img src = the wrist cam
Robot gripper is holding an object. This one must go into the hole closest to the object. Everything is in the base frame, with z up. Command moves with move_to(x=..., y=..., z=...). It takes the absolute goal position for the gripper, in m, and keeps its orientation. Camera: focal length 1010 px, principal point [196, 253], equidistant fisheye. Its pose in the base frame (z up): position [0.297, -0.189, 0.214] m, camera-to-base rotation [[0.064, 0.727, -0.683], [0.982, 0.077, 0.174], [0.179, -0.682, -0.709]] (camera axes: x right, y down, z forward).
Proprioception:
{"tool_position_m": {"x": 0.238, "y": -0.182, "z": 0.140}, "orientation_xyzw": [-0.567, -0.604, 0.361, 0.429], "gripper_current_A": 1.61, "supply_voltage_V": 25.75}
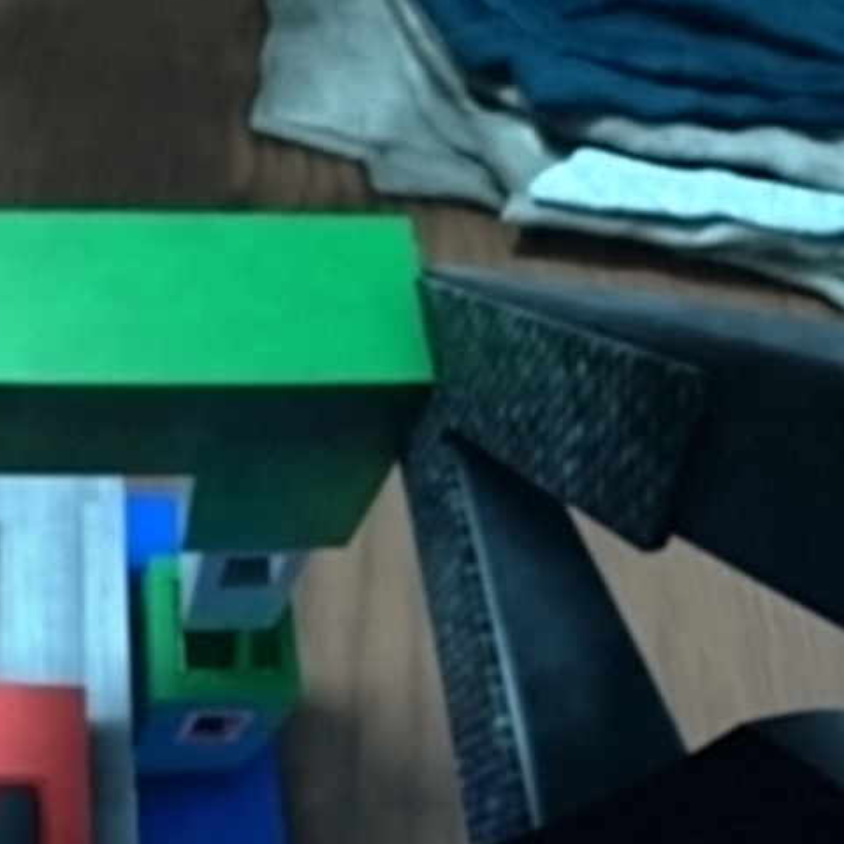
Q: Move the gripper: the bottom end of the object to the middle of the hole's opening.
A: move_to(x=0.241, y=-0.180, z=0.134)
